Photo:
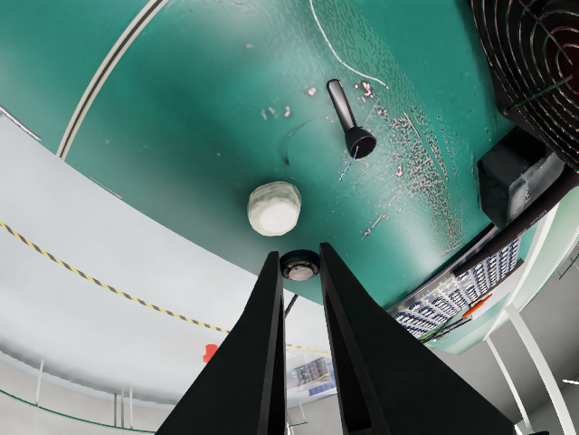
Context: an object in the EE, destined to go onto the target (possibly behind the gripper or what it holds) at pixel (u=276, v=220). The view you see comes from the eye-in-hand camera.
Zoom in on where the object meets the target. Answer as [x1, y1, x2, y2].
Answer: [220, 140, 370, 290]
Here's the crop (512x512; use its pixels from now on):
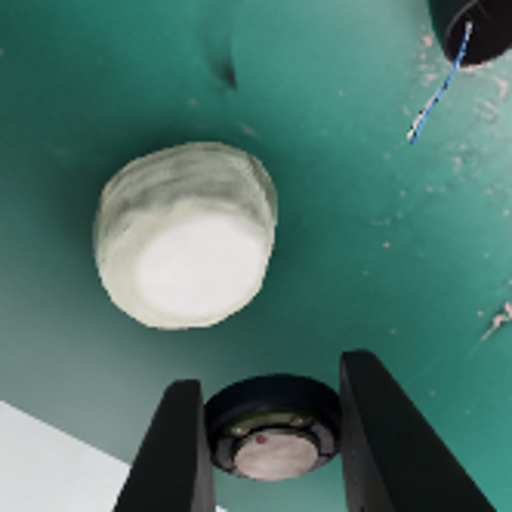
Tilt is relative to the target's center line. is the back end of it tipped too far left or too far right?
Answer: left
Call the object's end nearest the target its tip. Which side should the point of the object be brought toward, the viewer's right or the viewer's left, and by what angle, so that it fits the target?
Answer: The viewer's left, 9.5°
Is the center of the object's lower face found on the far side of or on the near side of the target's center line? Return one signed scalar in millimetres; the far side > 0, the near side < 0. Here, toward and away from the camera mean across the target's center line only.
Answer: -3.9
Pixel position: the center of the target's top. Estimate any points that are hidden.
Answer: (194, 275)
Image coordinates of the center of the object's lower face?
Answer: (272, 419)
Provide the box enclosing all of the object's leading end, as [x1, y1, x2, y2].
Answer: [198, 373, 346, 459]
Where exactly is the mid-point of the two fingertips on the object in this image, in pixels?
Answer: (271, 404)
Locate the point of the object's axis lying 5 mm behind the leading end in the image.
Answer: (276, 458)
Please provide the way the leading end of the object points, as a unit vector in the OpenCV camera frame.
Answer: [-0.06, -0.70, 0.72]
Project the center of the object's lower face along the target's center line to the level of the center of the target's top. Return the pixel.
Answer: (217, 246)
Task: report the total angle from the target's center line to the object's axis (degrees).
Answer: 9.5 deg
